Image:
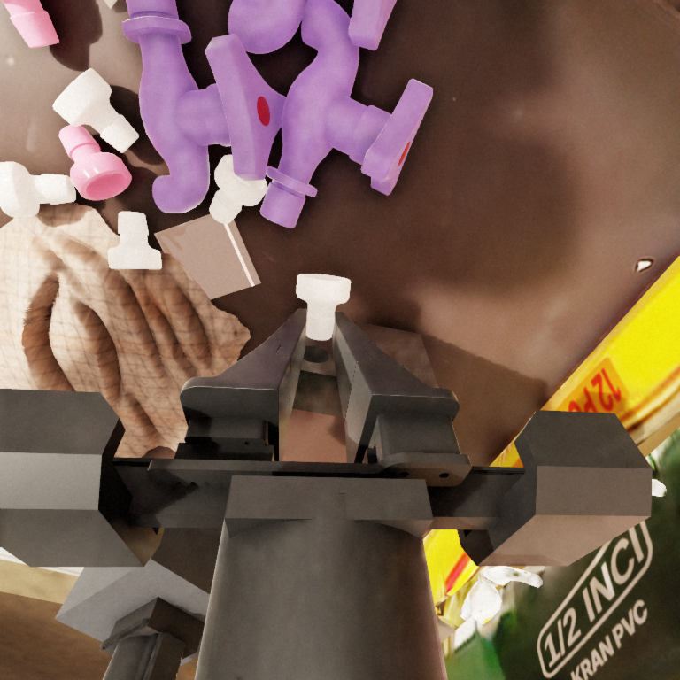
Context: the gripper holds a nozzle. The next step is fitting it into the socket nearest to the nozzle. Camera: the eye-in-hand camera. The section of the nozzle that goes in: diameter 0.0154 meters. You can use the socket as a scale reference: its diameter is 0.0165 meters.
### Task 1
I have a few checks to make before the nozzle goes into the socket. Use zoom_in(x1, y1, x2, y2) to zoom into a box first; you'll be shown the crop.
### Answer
zoom_in(230, 240, 370, 380)
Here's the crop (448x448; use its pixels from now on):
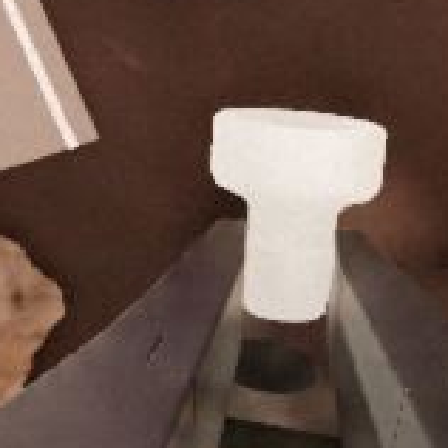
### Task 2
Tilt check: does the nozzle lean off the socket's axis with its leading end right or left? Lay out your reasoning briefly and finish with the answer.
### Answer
Leading end at (283, 311)
20 mm back along its center line: (296, 177)
If it were straight, that would be at (306, 185)
The difference has a component of 11.6 px left
At about 7.02 px/mm, that's 11.6 / 7.02 = 1.7 mm
Its back end leans asin(1.7 / 20) = 5° that way, so its leading end points right
Answer: right
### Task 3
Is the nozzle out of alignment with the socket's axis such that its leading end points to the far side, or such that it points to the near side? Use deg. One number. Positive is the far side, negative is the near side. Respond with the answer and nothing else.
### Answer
-10
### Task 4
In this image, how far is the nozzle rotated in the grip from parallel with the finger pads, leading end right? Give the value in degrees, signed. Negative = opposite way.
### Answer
-1
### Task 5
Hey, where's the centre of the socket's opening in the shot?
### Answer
(268, 365)
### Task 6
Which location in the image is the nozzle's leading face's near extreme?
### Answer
(281, 322)
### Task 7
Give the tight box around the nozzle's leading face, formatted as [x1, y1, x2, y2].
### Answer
[242, 299, 325, 323]
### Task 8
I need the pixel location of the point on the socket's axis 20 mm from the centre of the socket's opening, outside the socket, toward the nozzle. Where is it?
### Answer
(289, 245)
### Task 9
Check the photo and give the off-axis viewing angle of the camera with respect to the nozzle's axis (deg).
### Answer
74°
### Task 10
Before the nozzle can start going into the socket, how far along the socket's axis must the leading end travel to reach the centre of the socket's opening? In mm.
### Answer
9.4 mm
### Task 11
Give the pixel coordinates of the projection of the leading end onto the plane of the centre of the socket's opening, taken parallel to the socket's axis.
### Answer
(273, 366)
